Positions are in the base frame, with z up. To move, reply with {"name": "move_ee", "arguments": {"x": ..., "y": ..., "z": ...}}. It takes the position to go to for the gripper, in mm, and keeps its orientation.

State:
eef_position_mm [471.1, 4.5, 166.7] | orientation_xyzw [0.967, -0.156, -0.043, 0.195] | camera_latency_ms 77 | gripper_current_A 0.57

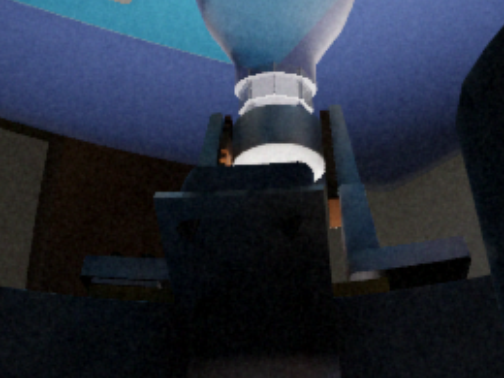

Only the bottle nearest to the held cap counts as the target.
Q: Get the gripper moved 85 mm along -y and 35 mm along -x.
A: {"name": "move_ee", "arguments": {"x": 436.1, "y": -80.5, "z": 166.7}}
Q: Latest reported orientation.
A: [0.967, -0.156, -0.043, 0.195]
